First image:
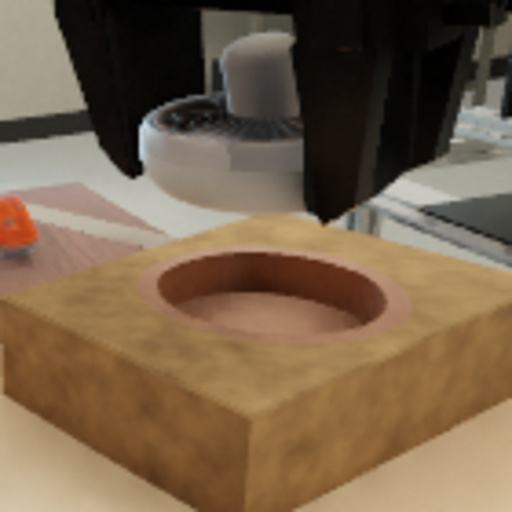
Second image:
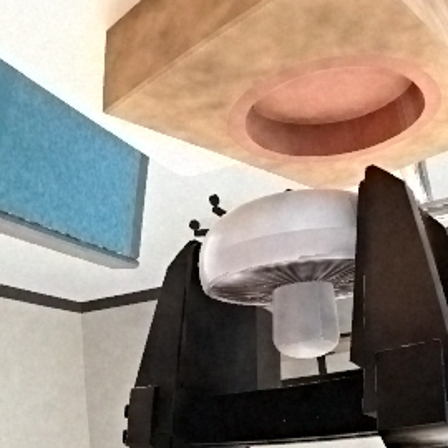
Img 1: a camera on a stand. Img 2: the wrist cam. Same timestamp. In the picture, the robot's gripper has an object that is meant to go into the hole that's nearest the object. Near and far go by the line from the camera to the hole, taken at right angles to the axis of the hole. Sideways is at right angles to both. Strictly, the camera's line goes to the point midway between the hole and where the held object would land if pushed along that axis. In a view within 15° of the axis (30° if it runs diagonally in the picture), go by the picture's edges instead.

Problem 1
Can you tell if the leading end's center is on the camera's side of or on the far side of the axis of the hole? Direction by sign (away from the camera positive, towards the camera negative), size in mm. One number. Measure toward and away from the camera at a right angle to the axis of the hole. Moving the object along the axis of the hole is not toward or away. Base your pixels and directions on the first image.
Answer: -15
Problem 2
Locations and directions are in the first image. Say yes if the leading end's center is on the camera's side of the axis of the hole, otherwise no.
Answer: yes
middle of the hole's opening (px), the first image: (267, 289)
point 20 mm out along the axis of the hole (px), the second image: (348, 187)
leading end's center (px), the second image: (298, 213)
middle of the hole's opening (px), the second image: (336, 117)
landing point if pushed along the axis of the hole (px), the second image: (284, 109)
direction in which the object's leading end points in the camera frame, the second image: [-0.11, -0.94, 0.33]
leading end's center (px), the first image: (258, 193)
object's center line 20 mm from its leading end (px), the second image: (308, 298)
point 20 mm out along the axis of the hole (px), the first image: (274, 206)
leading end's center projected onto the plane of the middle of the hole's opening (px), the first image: (249, 314)
